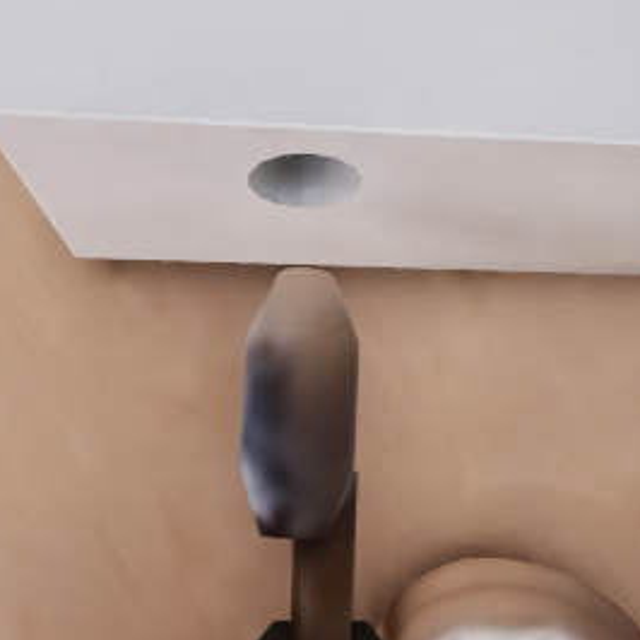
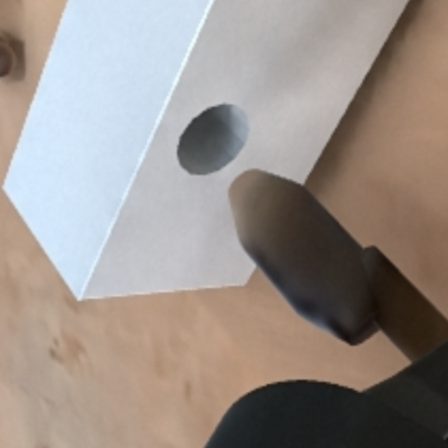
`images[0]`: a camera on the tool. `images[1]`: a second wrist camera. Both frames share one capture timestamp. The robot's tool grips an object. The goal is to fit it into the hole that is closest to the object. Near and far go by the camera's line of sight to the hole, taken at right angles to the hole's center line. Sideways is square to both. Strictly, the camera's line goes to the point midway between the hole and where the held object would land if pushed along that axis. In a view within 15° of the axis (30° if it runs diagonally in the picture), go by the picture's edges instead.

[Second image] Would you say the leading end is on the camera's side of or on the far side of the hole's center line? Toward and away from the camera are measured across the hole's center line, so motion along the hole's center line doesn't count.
camera's side

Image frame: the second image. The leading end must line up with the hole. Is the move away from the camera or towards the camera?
away

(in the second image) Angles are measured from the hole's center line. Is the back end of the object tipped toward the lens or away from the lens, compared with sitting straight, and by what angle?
Away from the lens, 2°

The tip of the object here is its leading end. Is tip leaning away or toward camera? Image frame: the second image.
toward

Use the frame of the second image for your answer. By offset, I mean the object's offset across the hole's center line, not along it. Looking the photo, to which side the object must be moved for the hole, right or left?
Right

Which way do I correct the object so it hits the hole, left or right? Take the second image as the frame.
right
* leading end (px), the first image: (305, 276)
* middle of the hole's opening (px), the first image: (305, 182)
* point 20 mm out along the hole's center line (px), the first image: (305, 299)
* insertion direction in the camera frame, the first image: [0.00, -1.00, 0.10]
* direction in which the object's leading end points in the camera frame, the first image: [0.03, -1.00, 0.07]
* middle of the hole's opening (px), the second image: (214, 140)
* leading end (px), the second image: (245, 185)
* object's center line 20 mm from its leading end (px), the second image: (303, 248)
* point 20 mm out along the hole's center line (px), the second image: (265, 193)
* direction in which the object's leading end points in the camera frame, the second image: [-0.63, -0.66, 0.42]
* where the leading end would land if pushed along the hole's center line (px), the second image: (201, 139)
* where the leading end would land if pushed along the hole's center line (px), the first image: (305, 171)

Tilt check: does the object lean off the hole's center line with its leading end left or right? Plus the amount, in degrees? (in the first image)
2° right

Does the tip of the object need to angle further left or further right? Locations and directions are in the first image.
Further left
